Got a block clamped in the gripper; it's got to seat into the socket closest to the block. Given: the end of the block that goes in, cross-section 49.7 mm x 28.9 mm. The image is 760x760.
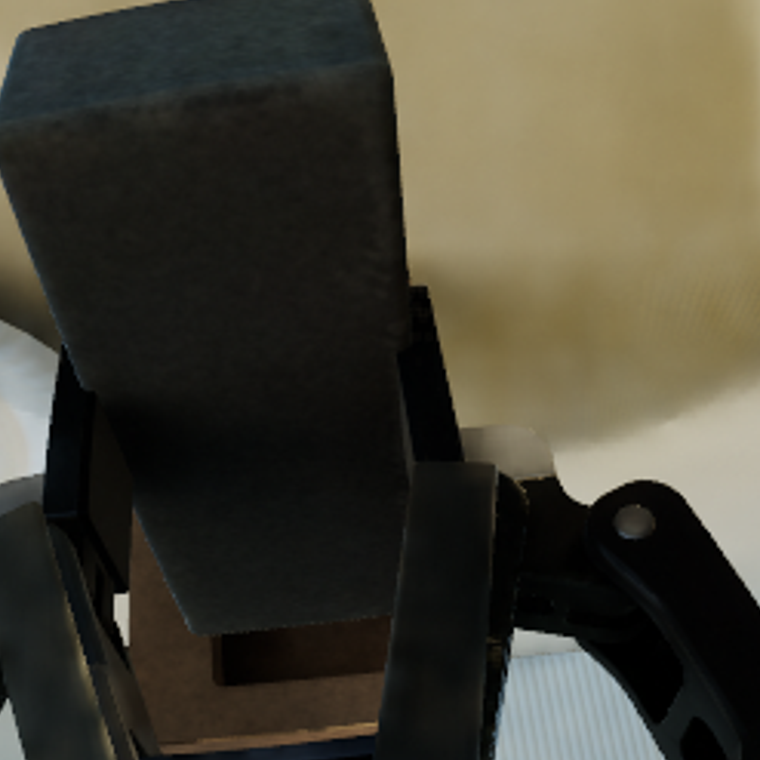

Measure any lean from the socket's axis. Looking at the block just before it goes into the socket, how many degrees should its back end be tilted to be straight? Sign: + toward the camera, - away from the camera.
+3.1°
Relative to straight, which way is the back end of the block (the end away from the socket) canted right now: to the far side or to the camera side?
Far side
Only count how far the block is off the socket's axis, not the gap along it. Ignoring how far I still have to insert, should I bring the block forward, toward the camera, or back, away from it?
I should bring it back.
